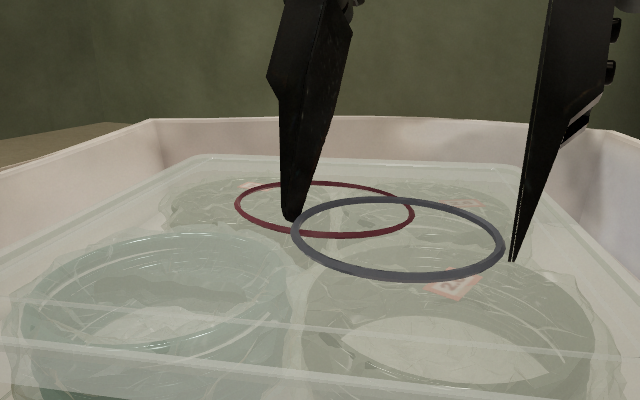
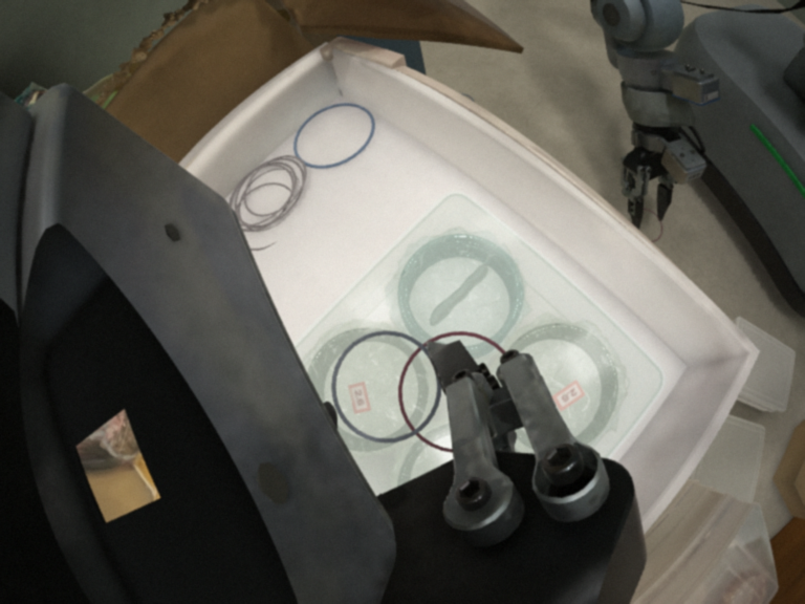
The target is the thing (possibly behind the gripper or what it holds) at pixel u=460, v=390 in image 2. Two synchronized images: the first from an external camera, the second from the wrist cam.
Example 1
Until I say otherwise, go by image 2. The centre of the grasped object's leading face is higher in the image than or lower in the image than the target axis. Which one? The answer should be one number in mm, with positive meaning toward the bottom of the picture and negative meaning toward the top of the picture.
-2.1
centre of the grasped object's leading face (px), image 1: (394, 234)
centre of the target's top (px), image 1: (321, 209)
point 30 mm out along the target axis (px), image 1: (321, 108)
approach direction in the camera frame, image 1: [0.00, 0.95, 0.31]
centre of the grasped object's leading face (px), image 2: (385, 386)
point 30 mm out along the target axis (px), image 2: (457, 389)
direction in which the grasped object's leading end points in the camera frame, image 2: [0.19, 0.24, 0.95]
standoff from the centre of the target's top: 3.4 mm
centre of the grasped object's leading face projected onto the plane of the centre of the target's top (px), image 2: (386, 386)
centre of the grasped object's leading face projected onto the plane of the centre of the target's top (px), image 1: (393, 247)
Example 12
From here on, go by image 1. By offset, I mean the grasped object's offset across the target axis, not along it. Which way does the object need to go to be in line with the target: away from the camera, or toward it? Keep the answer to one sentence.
It needs to go away from the camera.
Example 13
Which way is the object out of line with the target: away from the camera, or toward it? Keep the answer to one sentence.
It is out of line toward the camera.
